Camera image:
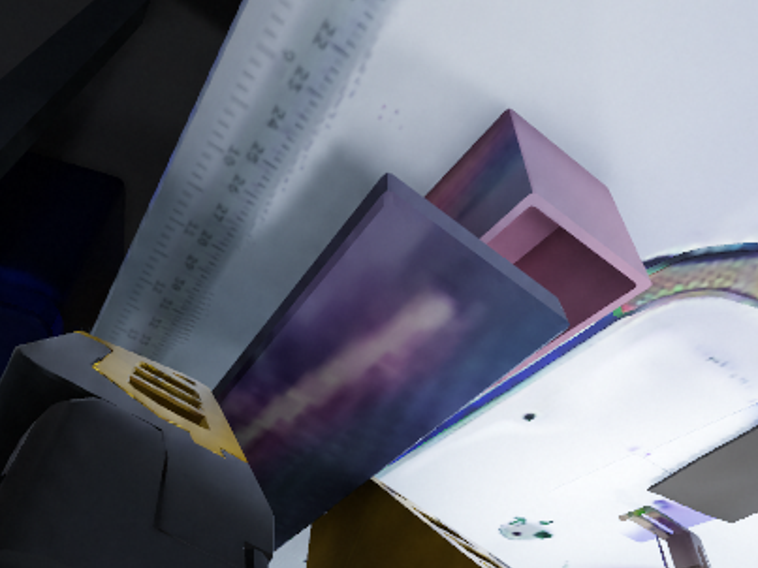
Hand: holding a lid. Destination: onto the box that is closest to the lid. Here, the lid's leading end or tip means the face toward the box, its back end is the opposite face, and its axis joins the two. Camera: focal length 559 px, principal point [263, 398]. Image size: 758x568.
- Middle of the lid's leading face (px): [301, 415]
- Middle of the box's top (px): [417, 374]
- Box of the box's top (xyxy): [261, 188, 657, 478]
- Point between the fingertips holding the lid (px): [264, 451]
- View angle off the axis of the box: 47 degrees
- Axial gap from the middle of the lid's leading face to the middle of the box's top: 24 mm
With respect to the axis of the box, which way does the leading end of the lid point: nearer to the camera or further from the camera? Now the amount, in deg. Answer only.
Further, 8 degrees
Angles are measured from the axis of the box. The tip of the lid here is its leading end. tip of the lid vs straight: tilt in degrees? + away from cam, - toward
+8°
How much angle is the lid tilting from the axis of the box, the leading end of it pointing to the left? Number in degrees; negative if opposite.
1
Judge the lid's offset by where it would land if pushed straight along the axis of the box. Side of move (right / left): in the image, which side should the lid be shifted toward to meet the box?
Right
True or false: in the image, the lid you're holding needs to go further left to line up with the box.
False
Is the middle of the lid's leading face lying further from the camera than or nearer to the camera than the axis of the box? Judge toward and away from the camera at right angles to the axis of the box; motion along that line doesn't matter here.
Nearer
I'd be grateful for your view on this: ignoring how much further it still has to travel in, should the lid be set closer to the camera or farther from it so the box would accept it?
farther
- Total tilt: 8 degrees
